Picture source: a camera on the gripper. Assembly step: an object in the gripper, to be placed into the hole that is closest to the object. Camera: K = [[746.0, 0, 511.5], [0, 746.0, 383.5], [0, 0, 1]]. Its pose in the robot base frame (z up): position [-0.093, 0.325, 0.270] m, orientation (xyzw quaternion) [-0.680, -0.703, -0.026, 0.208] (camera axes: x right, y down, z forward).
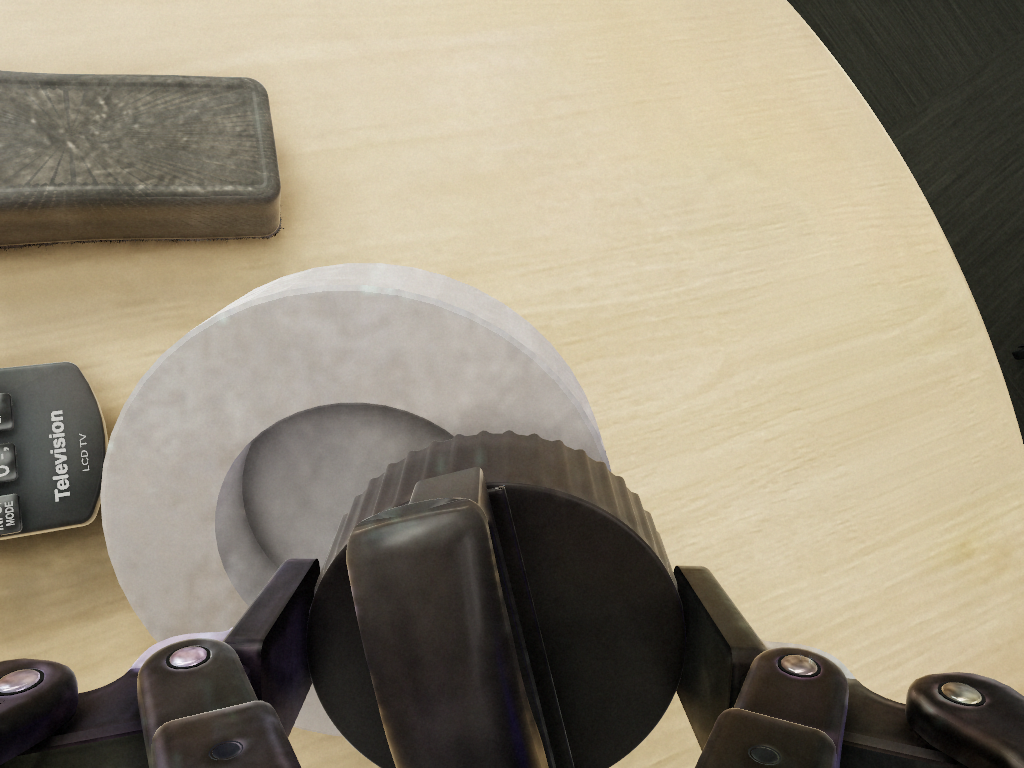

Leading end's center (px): (497, 585)
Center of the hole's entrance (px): (362, 538)
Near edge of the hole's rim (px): (381, 404)
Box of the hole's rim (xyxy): [215, 402, 507, 658]
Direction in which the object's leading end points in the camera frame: [-0.02, -0.33, 0.94]
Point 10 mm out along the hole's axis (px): (354, 562)
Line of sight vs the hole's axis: 33°
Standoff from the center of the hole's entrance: 27 mm
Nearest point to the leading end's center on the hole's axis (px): (339, 607)
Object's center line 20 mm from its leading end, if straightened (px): (497, 651)
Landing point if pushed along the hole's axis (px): (498, 519)

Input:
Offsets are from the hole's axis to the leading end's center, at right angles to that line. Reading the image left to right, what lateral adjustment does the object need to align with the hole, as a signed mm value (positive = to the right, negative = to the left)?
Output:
-31 mm

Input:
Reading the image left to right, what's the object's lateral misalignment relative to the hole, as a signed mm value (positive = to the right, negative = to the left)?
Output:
+31 mm

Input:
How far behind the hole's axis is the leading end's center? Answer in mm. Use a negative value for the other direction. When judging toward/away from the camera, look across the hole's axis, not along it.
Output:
-11

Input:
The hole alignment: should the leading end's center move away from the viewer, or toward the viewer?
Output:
Away

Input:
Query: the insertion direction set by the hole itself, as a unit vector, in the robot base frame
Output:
[-0.57, 0.26, -0.78]

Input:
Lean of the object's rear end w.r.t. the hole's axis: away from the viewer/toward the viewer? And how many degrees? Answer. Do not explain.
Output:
0°

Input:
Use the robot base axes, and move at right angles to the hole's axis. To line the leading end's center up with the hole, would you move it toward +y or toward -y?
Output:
-y

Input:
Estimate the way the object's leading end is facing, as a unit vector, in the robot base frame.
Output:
[-0.56, 0.26, -0.79]
